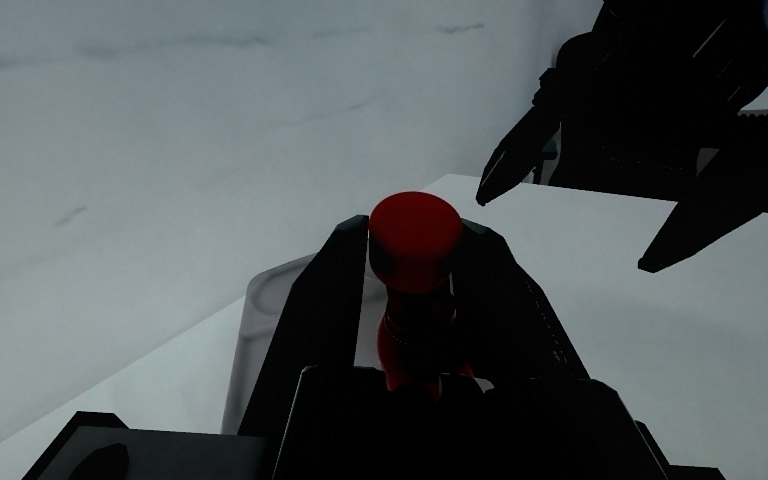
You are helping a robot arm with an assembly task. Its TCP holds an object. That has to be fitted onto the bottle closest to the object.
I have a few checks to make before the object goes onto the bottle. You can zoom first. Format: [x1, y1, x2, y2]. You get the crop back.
[340, 190, 480, 330]
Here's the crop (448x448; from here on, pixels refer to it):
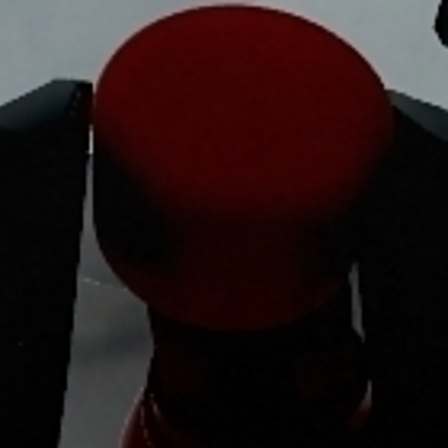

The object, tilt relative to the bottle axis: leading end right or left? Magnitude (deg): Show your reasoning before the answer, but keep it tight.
Leading end at [225, 216]
20 mm back along its center line: [245, 94]
If it were straight, that would be at [205, 59]
The difference has a component of 34.8 px right
At about 9.92 px/mm, that's 34.8 / 9.92 = 3.5 mm
Its top leans asin(3.5 / 20) = 10° that way, so its leading end points left
Answer: 10 degrees left

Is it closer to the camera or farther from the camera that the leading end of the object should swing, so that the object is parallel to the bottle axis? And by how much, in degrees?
18 degrees closer

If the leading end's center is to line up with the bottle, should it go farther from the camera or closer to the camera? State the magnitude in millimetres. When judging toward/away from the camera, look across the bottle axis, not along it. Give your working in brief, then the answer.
Leading end at [225, 216], bottle at [247, 270]
Gap along the axis ≈ 7.7 mm
Pushed straight on, it lands at [232, 269]
Its miss has a component of 2.5 px farther from the camera
Scale that way ≈ 5.25 px/mm
Offset = 2.5 / 5.25 = 0.5 mm
Answer: 0.5 mm closer

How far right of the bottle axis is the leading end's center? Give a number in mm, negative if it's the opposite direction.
-1.7

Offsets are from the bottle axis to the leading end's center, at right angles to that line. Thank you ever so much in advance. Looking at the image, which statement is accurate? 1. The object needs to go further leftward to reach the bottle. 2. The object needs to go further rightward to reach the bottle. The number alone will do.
2

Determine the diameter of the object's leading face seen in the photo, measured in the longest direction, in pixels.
267

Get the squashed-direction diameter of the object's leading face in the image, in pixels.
210

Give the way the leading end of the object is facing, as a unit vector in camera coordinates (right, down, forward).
[-0.03, 0.65, 0.76]

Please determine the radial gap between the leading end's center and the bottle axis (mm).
1.8
